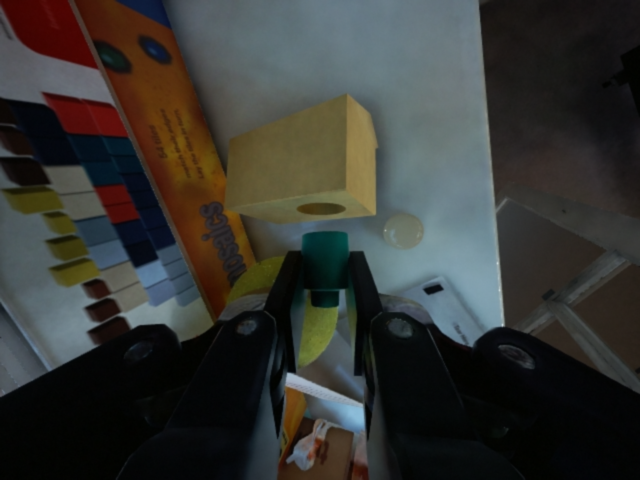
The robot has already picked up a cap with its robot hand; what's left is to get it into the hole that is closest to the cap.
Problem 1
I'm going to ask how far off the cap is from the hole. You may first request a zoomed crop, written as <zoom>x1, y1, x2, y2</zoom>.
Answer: <zoom>260, 170, 420, 330</zoom>
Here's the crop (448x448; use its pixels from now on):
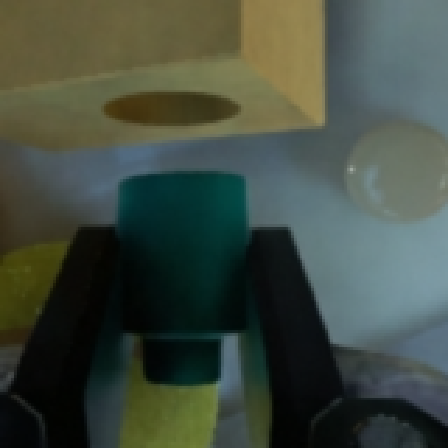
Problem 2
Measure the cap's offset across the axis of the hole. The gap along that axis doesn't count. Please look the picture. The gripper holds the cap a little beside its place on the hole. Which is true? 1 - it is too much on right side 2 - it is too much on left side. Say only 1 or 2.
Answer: 1
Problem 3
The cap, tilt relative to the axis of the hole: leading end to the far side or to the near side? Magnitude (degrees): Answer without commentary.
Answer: 0°
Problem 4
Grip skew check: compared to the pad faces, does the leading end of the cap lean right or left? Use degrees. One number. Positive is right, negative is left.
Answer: 0
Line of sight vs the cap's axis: 81°
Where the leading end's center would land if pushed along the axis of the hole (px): (183, 107)
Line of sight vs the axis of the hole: 75°
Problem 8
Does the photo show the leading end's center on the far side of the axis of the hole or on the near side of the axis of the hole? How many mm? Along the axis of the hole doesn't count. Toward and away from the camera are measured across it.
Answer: Near side, 1.8 mm
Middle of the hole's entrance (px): (170, 110)
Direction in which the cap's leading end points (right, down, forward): [0.00, -0.99, 0.12]
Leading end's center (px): (181, 179)
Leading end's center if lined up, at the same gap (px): (168, 180)
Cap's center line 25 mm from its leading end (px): (181, 363)
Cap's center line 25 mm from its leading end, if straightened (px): (177, 363)
